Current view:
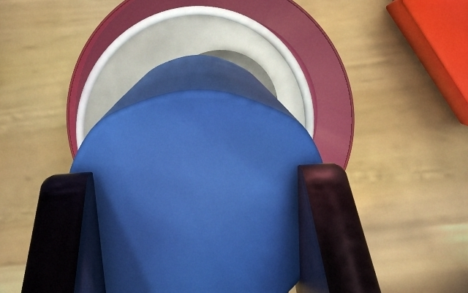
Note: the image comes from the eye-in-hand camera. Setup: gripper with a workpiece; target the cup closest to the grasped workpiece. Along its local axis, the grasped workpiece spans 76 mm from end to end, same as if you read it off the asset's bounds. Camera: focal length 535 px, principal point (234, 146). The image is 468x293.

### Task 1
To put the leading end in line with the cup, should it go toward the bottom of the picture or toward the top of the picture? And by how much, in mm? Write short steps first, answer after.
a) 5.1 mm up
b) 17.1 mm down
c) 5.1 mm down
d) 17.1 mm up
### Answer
Leading end at (199, 121), cup at (191, 129)
Gap along the axis ≈ 21.8 mm
Pushed straight in, it lands at (209, 114)
Its miss has a component of 15.4 px toward the top of the picture
Scale that way ≈ 3.03 px/mm
Offset = 15.4 / 3.03 = 5.1 mm
Answer: c

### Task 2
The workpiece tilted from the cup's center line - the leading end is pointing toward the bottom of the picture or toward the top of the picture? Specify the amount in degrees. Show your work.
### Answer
Leading end at (199, 121)
50 mm back along its center line: (204, 168)
If it were straight, that would be at (162, 147)
The difference has a component of 21.1 px toward the bottom of the picture
At about 5.03 px/mm, that's 21.1 / 5.03 = 4.2 mm
Its tail end leans asin(4.2 / 50) = 5° that way, so its leading end points toward the top of the picture
Answer: Up, 5°

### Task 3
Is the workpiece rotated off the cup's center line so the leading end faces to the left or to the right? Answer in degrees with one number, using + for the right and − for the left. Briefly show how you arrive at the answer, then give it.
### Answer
Leading end at (199, 121)
50 mm back along its center line: (204, 168)
If it were straight, that would be at (162, 147)
The difference has a component of 40.8 px to the right
At about 5.04 px/mm, that's 40.8 / 5.04 = 8.1 mm
Its tail end leans asin(8.1 / 50) = 9° that way, so its leading end points to the left
Answer: -9

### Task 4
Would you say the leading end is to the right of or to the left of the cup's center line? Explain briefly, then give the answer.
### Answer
Leading end at (199, 121), cup at (191, 129)
Gap along the axis ≈ 21.8 mm
Pushed straight in, it lands at (209, 114)
Its miss has a component of 17.9 px to the right
Scale that way ≈ 3.02 px/mm
Offset = 17.9 / 3.02 = 5.9 mm
Answer: Right

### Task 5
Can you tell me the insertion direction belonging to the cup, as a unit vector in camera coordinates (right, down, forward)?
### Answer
[0.08, -0.15, 0.99]
